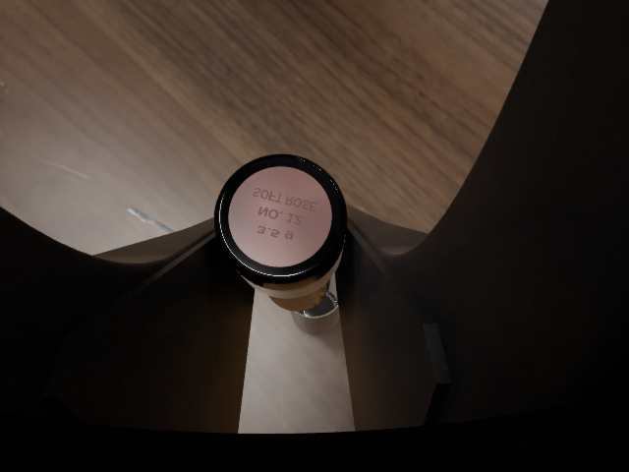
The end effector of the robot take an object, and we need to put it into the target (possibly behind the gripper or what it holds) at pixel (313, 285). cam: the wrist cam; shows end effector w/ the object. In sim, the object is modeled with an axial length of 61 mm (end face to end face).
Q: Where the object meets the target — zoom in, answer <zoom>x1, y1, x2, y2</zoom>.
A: <zoom>190, 170, 400, 380</zoom>
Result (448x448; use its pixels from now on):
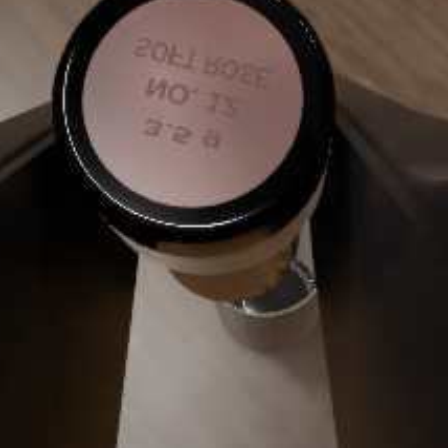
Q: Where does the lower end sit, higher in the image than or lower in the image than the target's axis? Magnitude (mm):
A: 3.4 mm lower
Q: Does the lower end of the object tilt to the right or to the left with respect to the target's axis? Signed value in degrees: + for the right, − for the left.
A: 0
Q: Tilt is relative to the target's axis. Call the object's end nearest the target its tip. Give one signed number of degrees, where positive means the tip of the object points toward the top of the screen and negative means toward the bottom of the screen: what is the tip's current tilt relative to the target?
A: 3
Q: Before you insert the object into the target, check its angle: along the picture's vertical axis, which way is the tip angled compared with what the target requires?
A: Up
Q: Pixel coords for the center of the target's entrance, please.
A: (264, 246)
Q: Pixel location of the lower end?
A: (229, 231)
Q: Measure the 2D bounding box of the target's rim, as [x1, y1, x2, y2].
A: [198, 181, 329, 312]
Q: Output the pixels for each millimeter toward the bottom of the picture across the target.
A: 7.3
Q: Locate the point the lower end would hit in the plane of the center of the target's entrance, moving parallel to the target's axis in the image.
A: (238, 271)
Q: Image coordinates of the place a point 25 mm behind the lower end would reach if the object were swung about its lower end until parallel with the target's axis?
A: (217, 180)
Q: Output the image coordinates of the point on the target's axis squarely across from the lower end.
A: (259, 200)
